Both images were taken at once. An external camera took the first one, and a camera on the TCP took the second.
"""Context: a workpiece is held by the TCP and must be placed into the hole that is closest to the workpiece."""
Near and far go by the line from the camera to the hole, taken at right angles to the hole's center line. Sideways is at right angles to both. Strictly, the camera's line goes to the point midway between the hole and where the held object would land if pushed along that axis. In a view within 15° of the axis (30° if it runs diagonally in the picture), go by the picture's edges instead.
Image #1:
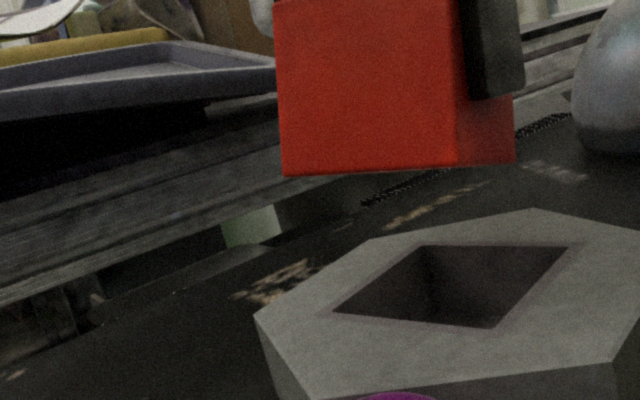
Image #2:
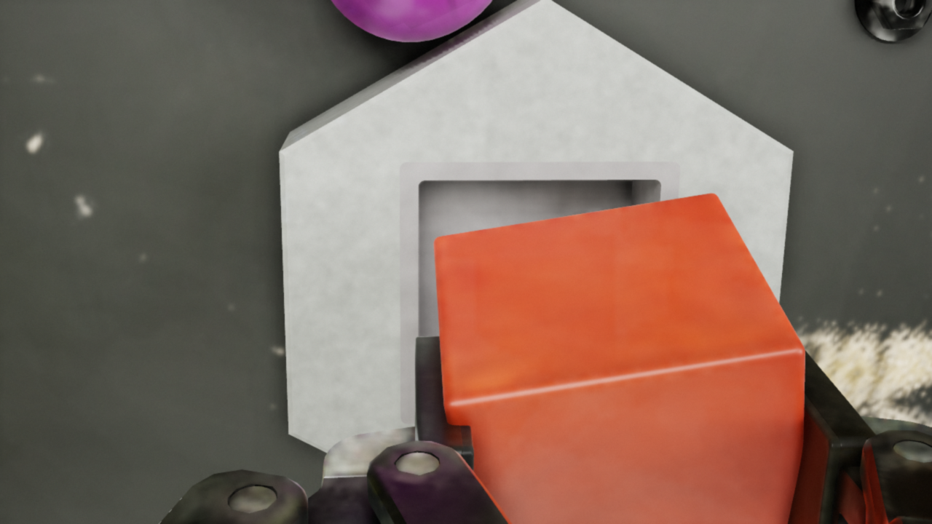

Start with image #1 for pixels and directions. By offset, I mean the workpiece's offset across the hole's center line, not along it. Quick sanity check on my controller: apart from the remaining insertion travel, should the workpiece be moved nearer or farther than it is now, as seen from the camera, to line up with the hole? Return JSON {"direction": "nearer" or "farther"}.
{"direction": "farther"}

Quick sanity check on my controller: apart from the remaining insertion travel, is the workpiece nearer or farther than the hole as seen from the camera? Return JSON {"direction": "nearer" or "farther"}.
{"direction": "nearer"}

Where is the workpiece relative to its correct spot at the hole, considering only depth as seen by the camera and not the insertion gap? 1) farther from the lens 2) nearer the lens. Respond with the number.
2

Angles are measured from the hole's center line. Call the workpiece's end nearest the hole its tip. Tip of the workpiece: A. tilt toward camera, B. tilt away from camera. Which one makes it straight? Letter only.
B

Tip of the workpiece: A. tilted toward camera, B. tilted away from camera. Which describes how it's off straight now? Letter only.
A

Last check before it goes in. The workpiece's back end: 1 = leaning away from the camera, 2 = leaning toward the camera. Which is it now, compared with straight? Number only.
1

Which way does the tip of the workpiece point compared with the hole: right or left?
Left

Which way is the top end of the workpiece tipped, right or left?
It's tipped right.

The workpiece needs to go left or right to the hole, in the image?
Right
